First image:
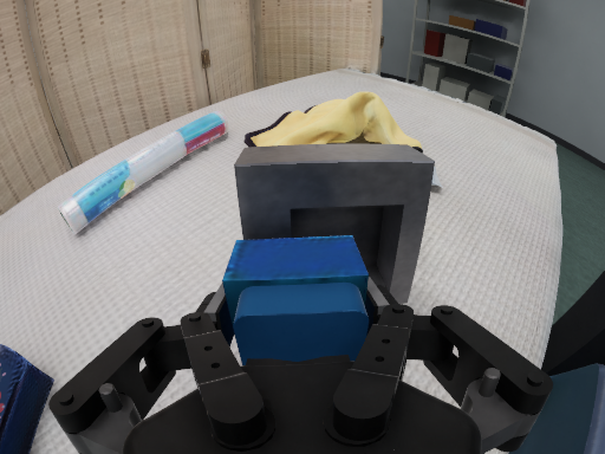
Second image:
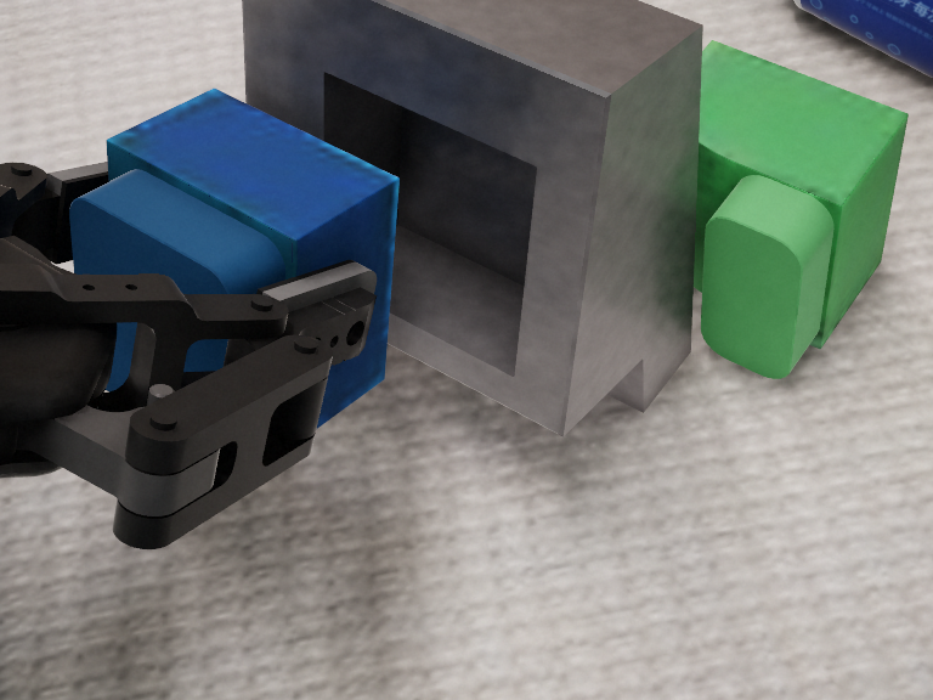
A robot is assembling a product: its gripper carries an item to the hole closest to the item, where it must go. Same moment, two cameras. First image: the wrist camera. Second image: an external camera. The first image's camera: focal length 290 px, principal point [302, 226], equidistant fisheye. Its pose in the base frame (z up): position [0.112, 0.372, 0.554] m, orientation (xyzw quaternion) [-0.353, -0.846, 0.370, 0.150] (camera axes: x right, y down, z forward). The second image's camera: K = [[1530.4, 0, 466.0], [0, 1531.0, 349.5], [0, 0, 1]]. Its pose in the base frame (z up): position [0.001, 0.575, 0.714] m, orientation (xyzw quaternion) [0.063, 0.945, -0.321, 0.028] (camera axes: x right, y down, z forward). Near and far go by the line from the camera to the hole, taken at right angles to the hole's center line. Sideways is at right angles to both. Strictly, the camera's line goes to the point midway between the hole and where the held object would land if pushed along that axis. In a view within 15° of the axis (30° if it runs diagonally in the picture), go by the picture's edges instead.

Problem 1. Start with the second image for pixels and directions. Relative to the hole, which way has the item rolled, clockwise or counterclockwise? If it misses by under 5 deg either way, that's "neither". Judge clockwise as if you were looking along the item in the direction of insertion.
neither
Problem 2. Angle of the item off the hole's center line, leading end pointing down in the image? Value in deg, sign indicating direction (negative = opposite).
3
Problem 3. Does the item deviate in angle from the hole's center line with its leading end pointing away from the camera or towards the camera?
Away
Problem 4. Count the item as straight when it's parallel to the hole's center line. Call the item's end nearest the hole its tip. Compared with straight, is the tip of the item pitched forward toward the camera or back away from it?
The tip is pitched back away from the camera.
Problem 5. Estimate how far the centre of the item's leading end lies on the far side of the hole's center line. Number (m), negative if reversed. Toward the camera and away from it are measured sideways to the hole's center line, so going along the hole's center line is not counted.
0.0284
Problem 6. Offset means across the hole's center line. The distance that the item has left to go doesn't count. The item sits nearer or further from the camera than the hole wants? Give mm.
Further, 28.4 mm.
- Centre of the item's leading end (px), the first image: [296, 286]
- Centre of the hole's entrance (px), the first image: [346, 256]
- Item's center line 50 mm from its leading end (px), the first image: [298, 351]
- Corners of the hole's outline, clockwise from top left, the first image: [290, 208], [404, 204], [389, 293], [294, 300]
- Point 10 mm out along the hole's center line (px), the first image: [349, 266]
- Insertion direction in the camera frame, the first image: [-0.06, -0.47, 0.88]
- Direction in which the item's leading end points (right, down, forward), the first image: [-0.04, -0.42, 0.91]
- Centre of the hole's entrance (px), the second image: [421, 227]
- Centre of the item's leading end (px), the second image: [301, 235]
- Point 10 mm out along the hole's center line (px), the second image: [397, 245]
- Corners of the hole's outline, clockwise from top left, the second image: [323, 71], [537, 166], [514, 377], [323, 278]
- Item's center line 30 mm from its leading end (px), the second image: [221, 283]
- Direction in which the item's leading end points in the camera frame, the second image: [0.60, -0.45, 0.66]
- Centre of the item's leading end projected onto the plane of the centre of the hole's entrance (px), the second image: [328, 216]
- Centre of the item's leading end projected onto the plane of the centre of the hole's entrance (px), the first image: [295, 274]
